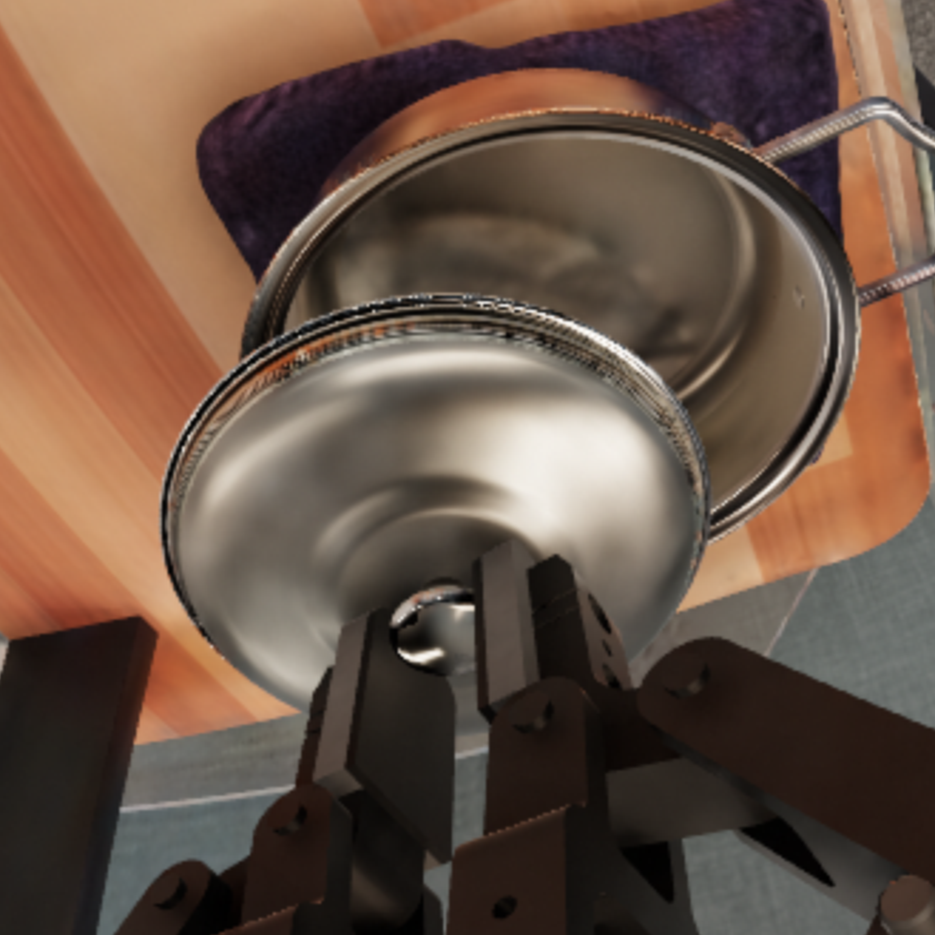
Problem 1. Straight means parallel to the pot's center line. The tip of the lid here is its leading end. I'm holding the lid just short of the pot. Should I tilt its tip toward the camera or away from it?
Toward the camera.
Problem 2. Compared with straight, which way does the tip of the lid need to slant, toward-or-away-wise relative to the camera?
Toward the camera
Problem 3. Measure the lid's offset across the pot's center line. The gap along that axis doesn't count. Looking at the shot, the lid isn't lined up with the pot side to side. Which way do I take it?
Right
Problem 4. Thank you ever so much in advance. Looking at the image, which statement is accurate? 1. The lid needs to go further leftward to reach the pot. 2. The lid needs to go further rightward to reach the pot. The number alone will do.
2
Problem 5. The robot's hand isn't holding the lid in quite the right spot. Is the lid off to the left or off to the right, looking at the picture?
It's off to the left.
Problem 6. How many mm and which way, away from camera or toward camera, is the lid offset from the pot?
22 mm away from the camera.
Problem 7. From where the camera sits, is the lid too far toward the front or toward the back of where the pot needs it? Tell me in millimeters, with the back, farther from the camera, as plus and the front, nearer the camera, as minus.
+22 mm
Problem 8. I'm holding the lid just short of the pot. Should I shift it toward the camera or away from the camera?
I should shift it toward the camera.
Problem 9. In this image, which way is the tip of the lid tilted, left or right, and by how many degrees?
Left, 3 degrees
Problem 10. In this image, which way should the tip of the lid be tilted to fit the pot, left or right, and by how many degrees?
Right, 3 degrees
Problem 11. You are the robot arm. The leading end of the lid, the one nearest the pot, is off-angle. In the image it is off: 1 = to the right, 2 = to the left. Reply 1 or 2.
2
